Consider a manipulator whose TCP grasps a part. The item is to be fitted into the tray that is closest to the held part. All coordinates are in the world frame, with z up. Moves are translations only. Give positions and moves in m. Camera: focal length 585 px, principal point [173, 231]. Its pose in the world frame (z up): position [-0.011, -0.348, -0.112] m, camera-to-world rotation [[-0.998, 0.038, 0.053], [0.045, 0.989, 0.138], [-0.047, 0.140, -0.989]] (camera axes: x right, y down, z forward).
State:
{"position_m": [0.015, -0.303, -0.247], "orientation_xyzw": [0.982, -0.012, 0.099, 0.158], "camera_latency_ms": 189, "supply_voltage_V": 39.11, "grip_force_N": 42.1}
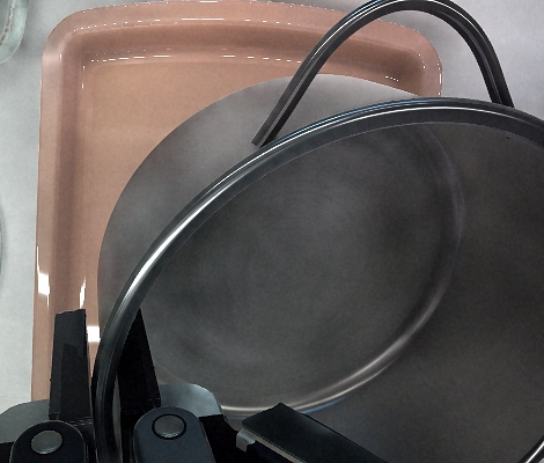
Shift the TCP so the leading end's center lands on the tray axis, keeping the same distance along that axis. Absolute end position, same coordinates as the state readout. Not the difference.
[0.033, -0.281, -0.247]
